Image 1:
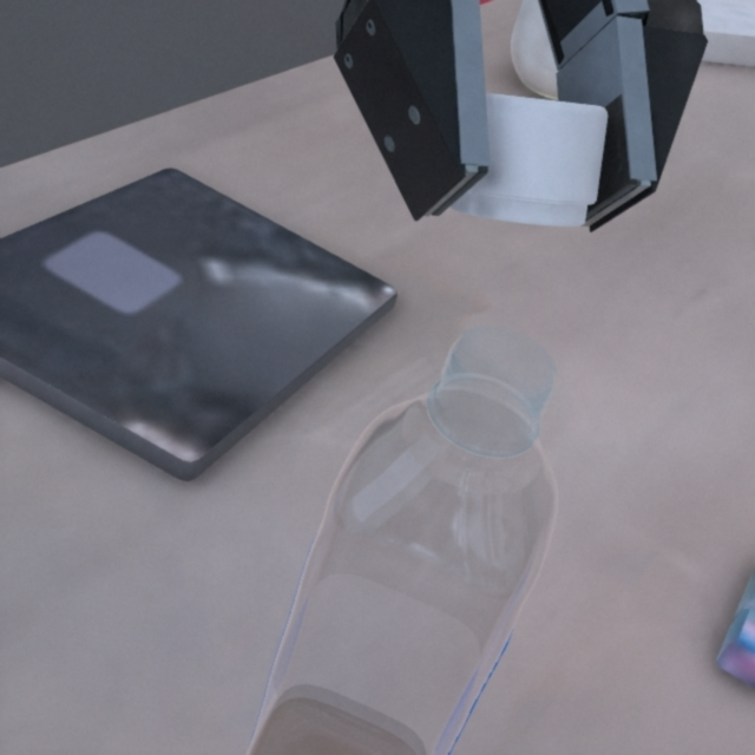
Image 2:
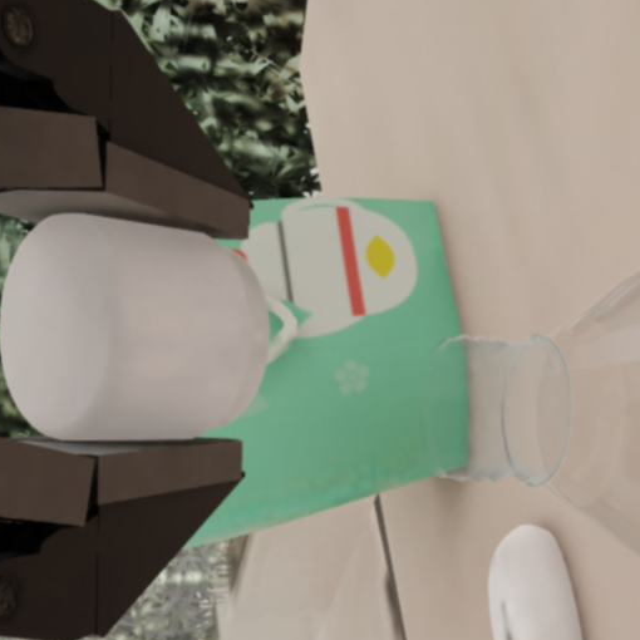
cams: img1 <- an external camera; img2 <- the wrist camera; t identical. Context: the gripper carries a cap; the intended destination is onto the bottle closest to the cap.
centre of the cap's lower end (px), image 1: (516, 215)
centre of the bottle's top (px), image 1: (503, 365)
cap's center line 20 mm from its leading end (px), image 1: (529, 120)
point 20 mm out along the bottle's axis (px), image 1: (530, 301)
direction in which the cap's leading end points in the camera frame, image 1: [-0.11, 0.96, 0.25]
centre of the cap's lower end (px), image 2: (211, 337)
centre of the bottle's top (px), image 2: (454, 408)
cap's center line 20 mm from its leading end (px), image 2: (84, 327)
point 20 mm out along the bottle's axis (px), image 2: (343, 405)
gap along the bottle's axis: 4.1 cm
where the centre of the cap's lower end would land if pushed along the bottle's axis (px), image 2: (459, 351)
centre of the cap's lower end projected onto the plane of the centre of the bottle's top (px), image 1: (461, 359)
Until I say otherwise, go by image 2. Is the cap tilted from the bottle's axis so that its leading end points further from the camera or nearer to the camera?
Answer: further
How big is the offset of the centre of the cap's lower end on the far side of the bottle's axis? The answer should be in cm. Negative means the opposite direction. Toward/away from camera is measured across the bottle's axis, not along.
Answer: -0.2
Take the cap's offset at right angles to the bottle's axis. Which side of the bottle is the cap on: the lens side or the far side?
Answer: the lens side
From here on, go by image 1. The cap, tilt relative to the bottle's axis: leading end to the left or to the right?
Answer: right
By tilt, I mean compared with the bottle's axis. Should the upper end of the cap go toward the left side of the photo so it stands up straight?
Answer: No
